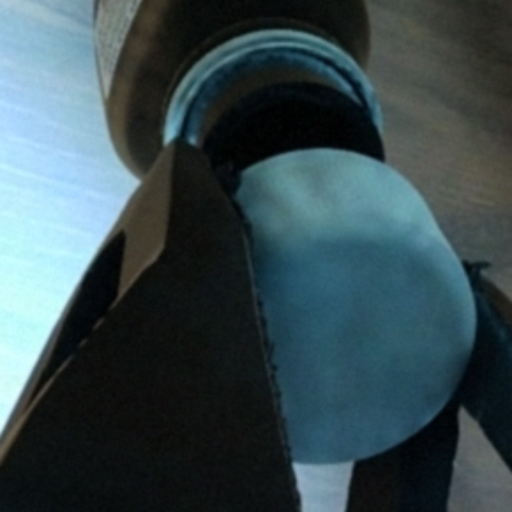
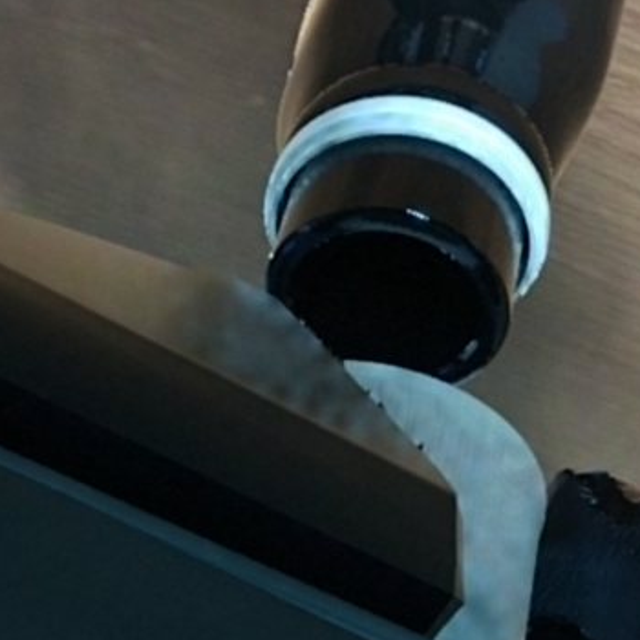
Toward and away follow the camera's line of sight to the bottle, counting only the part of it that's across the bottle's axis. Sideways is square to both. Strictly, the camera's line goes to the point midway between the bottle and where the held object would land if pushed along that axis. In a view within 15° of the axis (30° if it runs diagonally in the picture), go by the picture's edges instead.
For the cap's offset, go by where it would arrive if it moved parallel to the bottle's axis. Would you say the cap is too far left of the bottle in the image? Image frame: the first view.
Yes
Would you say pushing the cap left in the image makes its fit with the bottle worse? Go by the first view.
Yes
